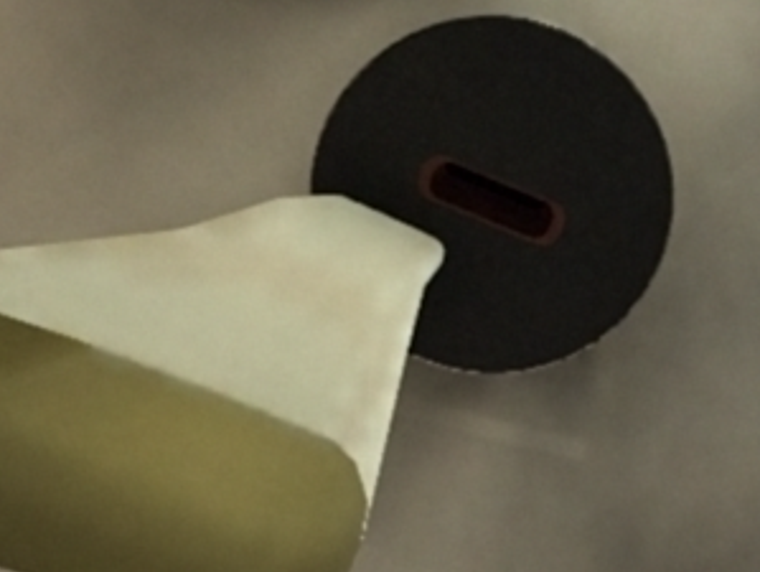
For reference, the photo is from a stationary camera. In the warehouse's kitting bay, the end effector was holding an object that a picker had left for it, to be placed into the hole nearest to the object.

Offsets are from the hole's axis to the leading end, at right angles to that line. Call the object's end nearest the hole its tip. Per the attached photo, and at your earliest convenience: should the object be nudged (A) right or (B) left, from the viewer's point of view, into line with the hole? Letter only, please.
A
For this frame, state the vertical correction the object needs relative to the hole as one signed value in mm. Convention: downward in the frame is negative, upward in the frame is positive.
+2 mm
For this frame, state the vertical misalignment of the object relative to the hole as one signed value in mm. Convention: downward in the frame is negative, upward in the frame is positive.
-2 mm
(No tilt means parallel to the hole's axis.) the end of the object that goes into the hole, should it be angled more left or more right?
right
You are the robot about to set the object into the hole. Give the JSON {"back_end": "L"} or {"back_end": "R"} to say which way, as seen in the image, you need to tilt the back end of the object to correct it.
{"back_end": "L"}
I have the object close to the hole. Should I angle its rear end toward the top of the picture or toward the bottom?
Bottom
